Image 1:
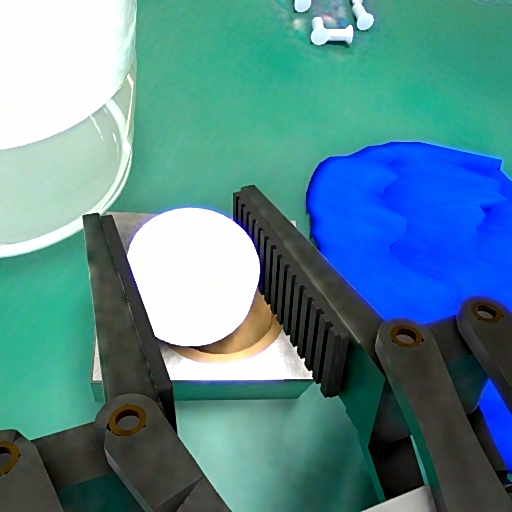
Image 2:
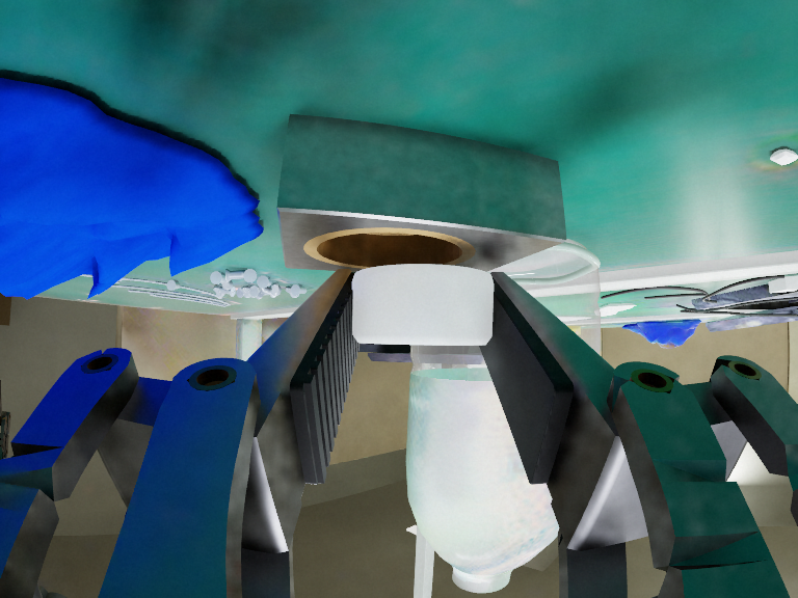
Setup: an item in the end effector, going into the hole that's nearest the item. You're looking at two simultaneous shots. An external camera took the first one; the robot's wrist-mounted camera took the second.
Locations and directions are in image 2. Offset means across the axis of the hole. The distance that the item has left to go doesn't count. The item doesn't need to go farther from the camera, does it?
No, it doesn't.

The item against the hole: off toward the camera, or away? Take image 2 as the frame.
away

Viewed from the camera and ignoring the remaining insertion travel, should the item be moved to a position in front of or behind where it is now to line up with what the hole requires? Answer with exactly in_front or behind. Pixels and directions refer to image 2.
in_front

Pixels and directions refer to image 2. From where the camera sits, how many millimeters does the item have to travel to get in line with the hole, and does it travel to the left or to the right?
8.6 mm, to the left

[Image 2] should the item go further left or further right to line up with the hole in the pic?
further left

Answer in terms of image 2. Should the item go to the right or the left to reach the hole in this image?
The left
